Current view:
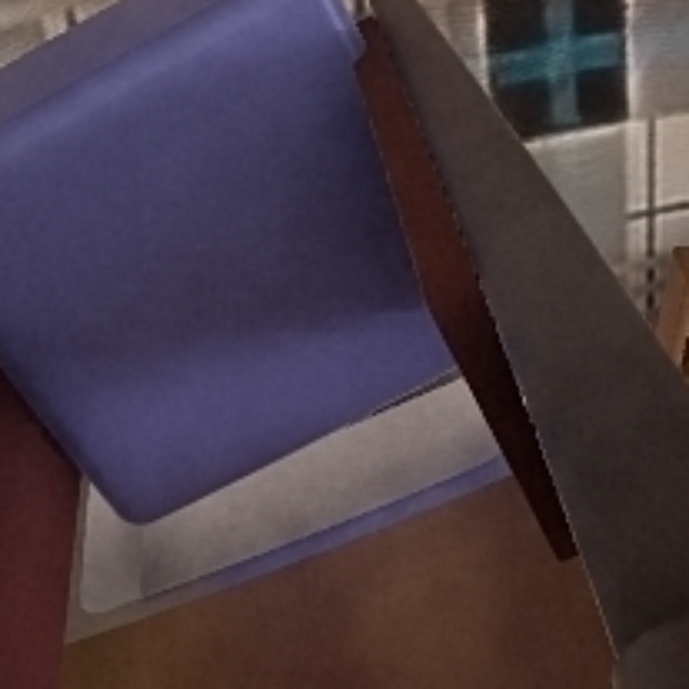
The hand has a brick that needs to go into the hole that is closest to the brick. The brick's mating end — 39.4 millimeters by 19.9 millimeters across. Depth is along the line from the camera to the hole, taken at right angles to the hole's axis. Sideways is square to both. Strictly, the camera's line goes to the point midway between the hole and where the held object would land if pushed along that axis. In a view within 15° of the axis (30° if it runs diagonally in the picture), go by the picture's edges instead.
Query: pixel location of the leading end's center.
(299, 390)
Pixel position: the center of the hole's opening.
(276, 452)
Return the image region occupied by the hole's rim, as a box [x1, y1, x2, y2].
[78, 290, 516, 620]
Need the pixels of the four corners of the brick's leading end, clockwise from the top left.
(121, 422), (447, 252), (511, 348), (133, 541)
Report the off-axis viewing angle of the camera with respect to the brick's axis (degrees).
55°
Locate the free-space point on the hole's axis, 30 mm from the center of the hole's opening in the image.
(120, 221)
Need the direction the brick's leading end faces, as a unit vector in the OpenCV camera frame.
[0.44, 0.78, 0.45]
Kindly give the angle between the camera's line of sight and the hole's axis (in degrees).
52°
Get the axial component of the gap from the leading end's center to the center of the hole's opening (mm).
4 mm
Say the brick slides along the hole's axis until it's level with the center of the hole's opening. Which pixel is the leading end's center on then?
(319, 421)
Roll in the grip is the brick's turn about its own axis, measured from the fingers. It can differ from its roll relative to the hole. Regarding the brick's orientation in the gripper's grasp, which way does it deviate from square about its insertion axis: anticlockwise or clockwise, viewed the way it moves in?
Anticlockwise
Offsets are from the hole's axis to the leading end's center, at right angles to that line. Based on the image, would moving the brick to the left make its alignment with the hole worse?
No
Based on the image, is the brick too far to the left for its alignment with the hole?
No
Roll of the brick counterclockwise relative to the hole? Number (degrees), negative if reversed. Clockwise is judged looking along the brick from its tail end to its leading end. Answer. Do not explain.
7
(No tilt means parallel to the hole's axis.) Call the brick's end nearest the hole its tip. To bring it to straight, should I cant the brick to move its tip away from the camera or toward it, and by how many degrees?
Tip away from the camera, 2°
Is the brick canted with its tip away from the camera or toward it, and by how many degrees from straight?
Tip toward the camera, 2°
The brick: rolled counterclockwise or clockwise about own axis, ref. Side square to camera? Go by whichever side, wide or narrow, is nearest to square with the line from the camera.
Clockwise
